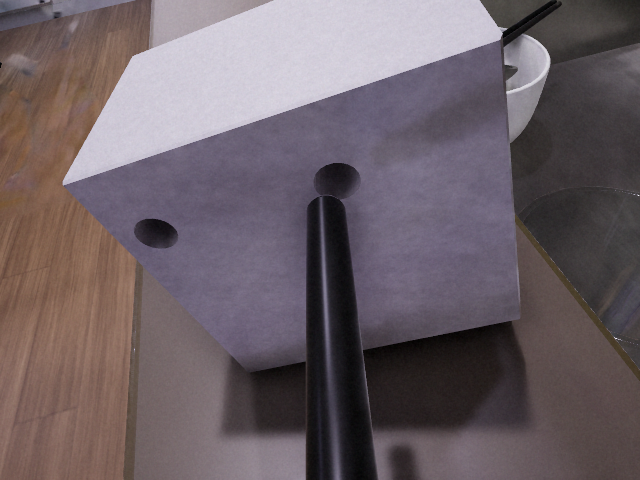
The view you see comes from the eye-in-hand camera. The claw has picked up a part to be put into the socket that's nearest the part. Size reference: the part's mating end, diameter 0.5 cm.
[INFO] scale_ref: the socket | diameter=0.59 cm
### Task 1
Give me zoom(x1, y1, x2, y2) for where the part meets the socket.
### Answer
zoom(180, 130, 480, 430)
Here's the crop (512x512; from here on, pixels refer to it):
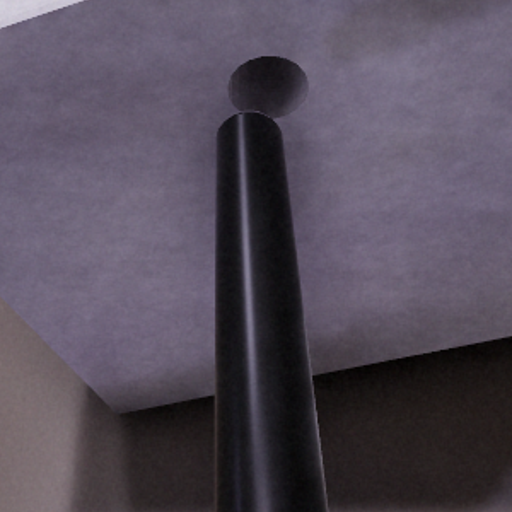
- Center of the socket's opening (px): (268,88)
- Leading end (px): (248,130)
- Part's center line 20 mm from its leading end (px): (263,379)
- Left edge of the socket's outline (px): (227,91)
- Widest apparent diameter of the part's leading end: 66 px
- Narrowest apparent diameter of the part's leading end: 52 px
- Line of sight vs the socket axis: 40°
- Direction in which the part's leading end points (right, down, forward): [-0.03, -0.68, 0.74]
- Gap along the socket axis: 4.4 mm
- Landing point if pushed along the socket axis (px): (246,89)
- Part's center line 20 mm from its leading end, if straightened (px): (260,393)
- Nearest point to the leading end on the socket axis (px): (271,129)
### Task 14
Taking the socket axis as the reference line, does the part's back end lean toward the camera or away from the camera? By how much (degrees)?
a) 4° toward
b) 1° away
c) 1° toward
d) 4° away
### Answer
a
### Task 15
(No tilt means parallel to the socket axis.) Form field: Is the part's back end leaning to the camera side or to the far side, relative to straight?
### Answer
The back end leans 4° to the camera side.
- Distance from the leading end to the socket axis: 1.6 mm
